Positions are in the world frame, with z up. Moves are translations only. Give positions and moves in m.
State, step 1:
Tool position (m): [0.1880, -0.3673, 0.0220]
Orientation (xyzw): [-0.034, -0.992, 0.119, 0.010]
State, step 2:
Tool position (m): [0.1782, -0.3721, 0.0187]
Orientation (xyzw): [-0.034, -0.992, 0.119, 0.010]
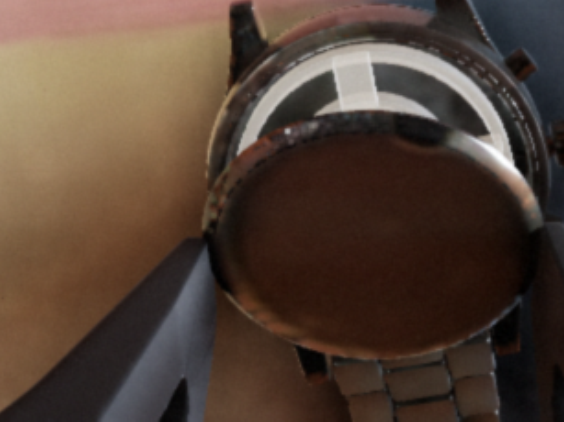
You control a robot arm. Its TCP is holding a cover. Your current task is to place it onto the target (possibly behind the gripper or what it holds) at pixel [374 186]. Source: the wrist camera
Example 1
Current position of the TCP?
[0.1782, -0.3721, 0.0187]
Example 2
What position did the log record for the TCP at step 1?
[0.1880, -0.3673, 0.0220]
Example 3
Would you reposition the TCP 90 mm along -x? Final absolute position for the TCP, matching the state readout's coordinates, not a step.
[0.0882, -0.3721, 0.0187]
